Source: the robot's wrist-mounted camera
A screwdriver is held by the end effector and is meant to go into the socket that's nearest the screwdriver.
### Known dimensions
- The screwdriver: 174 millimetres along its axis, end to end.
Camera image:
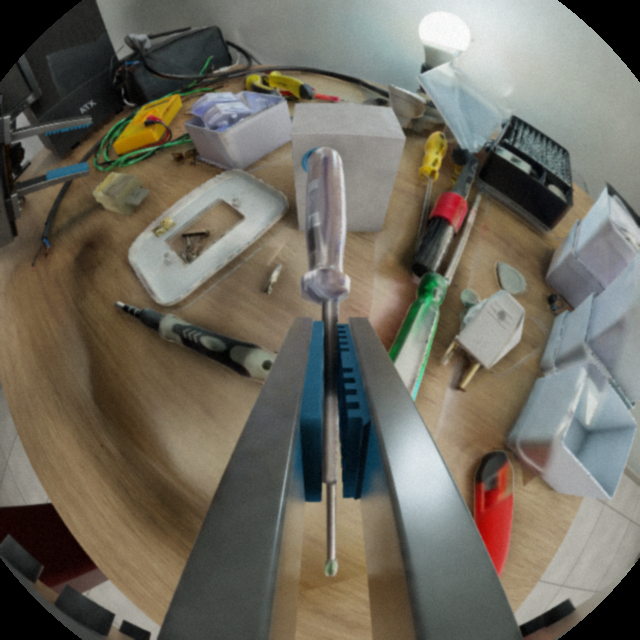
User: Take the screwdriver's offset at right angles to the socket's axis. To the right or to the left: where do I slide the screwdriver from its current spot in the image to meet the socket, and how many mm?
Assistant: To the left, 1.9 mm

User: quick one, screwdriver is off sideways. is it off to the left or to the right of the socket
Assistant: to the right

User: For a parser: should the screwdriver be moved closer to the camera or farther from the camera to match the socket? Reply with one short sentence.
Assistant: It should be moved farther from the camera.
